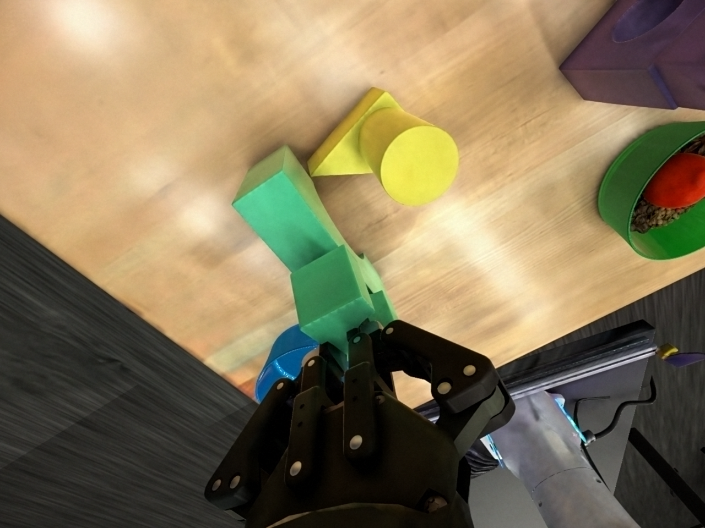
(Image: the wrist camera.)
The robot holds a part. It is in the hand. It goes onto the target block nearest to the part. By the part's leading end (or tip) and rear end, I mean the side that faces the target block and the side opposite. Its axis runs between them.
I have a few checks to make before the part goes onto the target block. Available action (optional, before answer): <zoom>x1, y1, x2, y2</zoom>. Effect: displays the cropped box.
<zoom>120, 50, 450, 380</zoom>
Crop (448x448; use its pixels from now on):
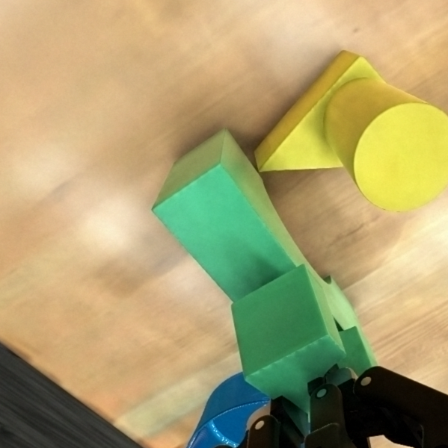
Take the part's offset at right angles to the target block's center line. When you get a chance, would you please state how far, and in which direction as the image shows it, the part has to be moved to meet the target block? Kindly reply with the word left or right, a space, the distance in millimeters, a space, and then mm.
left 9.6 mm
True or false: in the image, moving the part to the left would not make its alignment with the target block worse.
True
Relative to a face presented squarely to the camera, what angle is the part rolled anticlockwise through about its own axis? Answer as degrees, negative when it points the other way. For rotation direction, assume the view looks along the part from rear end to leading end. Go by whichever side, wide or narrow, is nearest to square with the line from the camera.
18
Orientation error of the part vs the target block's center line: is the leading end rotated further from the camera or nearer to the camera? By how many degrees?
Nearer, 17°
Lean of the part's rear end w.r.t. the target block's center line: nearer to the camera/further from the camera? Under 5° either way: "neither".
Further
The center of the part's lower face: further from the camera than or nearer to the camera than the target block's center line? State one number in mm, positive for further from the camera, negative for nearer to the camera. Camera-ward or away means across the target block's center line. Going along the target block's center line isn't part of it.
2.5
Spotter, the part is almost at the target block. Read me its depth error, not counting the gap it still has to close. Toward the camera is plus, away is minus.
-2.5 mm
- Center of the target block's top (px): [283, 308]
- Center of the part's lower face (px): [306, 324]
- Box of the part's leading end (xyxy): [227, 262, 368, 371]
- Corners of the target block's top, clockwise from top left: [149, 210], [219, 162], [381, 380], [327, 409]
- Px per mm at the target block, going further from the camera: 1.6
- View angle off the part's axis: 53°
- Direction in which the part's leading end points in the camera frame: [-0.25, -0.72, 0.65]
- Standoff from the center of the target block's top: 13.5 mm
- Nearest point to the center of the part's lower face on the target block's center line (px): [285, 323]
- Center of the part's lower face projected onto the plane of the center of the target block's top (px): [302, 309]
